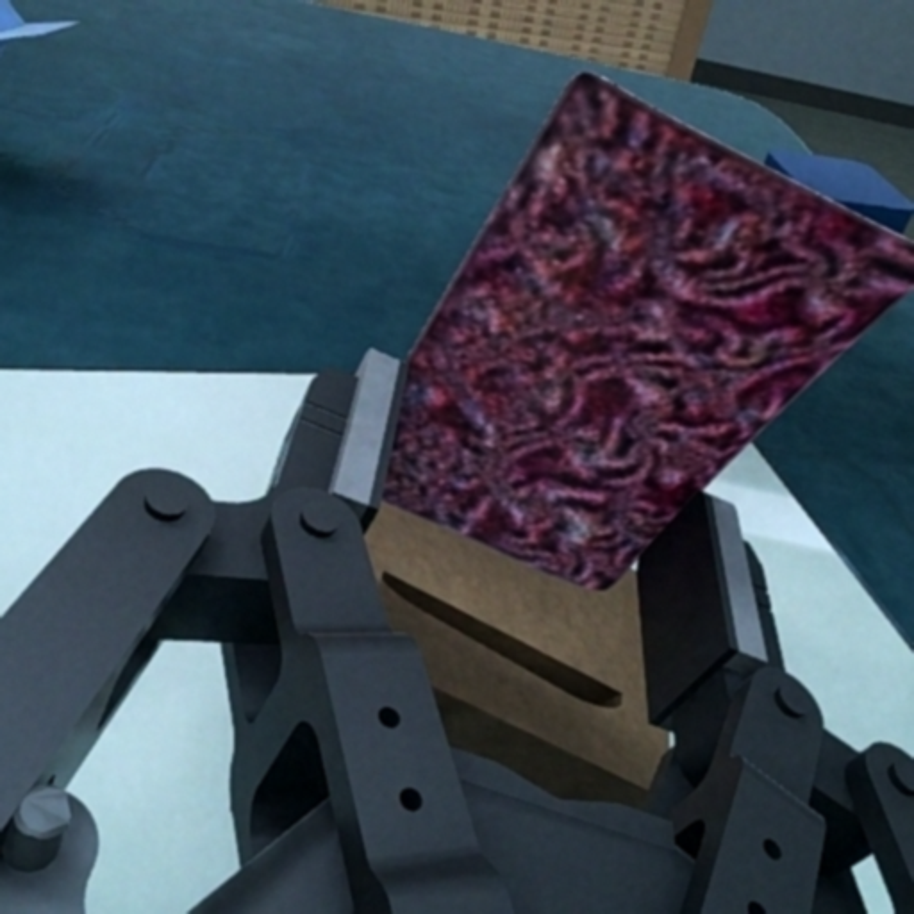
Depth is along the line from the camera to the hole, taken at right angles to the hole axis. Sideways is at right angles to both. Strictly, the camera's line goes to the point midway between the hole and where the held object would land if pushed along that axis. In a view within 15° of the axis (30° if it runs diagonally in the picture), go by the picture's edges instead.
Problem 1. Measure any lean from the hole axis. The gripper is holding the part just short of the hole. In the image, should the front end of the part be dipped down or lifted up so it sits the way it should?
up
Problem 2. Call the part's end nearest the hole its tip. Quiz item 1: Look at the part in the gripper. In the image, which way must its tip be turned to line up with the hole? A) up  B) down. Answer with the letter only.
A
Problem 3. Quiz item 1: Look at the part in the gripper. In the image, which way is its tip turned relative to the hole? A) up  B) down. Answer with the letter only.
B
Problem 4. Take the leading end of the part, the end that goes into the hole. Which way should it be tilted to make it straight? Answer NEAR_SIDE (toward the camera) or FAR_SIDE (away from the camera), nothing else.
NEAR_SIDE
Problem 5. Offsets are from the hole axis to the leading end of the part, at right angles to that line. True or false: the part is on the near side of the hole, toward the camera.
True
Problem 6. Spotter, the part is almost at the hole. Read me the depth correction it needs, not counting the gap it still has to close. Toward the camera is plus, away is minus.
-6.9 mm
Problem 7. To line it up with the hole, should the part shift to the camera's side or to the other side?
the other side
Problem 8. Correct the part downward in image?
Yes
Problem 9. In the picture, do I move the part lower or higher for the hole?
Move it lower in the picture.
